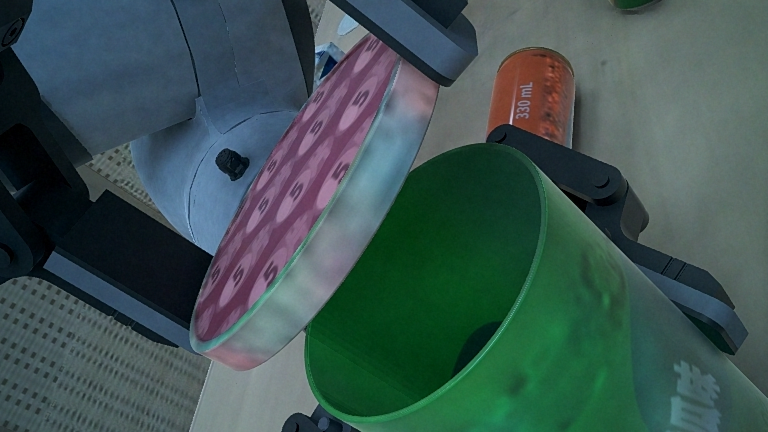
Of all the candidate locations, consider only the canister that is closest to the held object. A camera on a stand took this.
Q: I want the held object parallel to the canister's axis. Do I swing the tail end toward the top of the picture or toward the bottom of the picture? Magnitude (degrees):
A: Up, 6°

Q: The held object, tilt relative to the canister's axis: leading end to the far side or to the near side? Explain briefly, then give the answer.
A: If it were straight, the held object would be seen about 65° from end-on
It's seen about 75° from end-on
Its tail end leans 75 - 65 = 10° to the far side, so its leading end points to the near side
So: Near side

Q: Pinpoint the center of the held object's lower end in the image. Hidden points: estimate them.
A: [323, 200]

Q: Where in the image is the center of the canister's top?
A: [410, 269]

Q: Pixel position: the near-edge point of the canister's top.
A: [499, 338]

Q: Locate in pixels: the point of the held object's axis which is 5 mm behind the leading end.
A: [301, 186]

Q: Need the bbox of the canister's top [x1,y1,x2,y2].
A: [301, 140, 546, 421]

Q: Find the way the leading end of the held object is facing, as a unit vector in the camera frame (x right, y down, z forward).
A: [0.80, 0.50, 0.33]

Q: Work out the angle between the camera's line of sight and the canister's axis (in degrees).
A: 56°

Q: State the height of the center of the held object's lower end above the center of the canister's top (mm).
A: 24.9 mm

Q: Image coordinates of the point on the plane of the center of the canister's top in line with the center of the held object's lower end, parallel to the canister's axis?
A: [409, 266]

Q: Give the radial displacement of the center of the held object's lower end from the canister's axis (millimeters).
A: 0.9 mm
